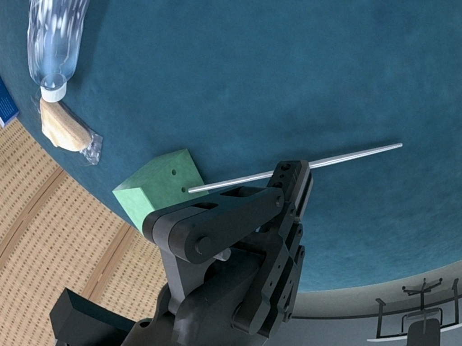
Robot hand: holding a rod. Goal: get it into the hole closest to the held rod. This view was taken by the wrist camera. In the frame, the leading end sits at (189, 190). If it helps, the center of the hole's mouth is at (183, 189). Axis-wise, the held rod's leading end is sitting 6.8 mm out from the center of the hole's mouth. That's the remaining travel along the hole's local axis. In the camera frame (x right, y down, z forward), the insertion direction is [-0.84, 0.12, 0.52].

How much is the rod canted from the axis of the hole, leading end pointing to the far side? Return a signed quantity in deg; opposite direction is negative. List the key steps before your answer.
If it were straight, the rod would be seen about 47° from end-on
It's seen about 53° from end-on
Its back end leans 53 - 47 = 6° to the far side, so its leading end points to the near side
So: -6
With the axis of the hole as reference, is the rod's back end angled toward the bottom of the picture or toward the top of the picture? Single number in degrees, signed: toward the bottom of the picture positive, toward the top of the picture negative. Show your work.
Leading end at (189, 190)
50 mm back along its center line: (239, 180)
If it were straight, that would be at (237, 186)
The difference has a component of 5.5 px toward the top of the picture
At about 1.29 px/mm, that's 5.5 / 1.29 = 4.3 mm
Its back end leans asin(4.3 / 50) = 5° that way, so its leading end points toward the bottom of the picture
So: -5
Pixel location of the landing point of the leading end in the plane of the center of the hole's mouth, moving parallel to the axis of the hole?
(184, 191)
